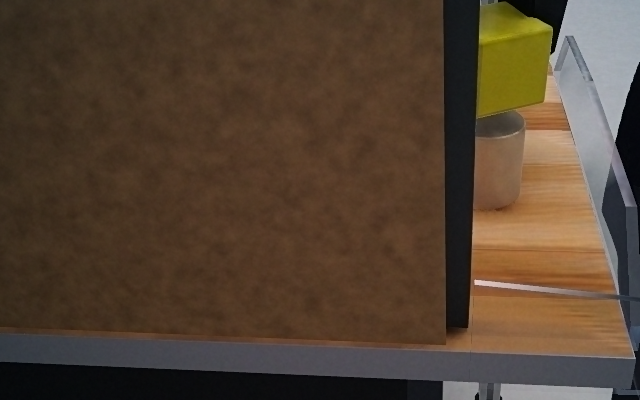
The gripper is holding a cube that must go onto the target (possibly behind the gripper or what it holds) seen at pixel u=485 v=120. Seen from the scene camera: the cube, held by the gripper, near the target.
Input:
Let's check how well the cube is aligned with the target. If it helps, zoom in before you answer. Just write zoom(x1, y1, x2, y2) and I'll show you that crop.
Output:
zoom(340, 0, 550, 210)
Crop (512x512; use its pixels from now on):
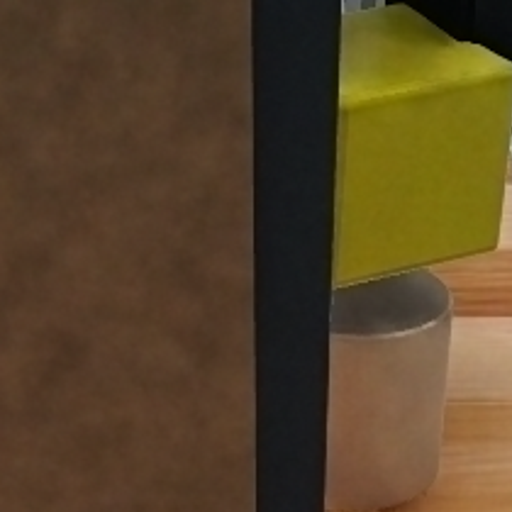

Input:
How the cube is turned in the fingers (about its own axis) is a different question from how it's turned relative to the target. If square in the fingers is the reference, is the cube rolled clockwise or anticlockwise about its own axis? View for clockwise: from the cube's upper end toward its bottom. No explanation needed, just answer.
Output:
Anticlockwise

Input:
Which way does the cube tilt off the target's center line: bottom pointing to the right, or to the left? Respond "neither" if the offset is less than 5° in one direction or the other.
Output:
neither

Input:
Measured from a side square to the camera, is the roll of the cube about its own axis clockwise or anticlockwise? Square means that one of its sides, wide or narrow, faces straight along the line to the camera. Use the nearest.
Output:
Anticlockwise

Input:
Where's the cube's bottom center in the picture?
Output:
(358, 233)

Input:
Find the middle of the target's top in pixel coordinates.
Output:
(355, 292)

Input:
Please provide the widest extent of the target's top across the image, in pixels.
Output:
194 px

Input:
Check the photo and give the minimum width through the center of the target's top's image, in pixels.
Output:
83 px

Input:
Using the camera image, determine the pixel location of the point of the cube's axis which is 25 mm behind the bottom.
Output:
(371, 72)

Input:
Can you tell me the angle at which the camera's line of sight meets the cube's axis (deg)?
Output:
65°

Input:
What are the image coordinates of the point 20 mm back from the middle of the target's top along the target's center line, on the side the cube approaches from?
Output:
(362, 167)

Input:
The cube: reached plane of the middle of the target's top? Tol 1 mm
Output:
No

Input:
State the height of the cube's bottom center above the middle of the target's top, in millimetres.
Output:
9.6 mm

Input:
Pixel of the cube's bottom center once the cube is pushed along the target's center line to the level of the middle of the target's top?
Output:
(355, 292)
